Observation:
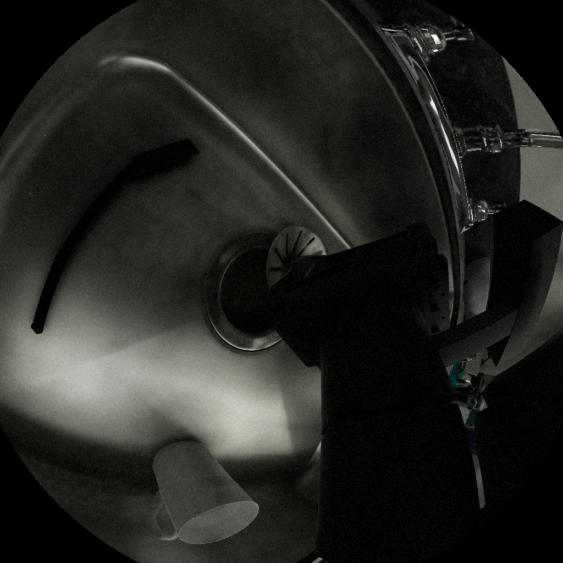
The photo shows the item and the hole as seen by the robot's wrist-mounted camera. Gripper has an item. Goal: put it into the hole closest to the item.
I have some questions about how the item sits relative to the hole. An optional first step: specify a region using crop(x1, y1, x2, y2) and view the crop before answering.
crop(90, 120, 390, 420)
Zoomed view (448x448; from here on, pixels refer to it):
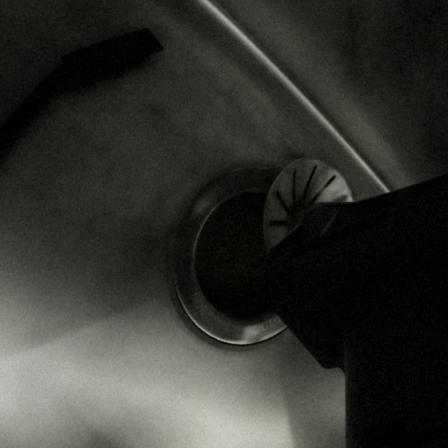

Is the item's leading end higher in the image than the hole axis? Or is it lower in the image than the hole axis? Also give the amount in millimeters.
Higher, 28 mm

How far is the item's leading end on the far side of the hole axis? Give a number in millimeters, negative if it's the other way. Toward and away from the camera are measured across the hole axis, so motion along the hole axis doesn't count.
23
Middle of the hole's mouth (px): [259, 258]
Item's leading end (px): [300, 221]
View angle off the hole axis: 36°
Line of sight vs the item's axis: 43°
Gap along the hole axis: 9 mm
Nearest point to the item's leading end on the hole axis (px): [267, 260]
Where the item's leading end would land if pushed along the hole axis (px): [292, 220]
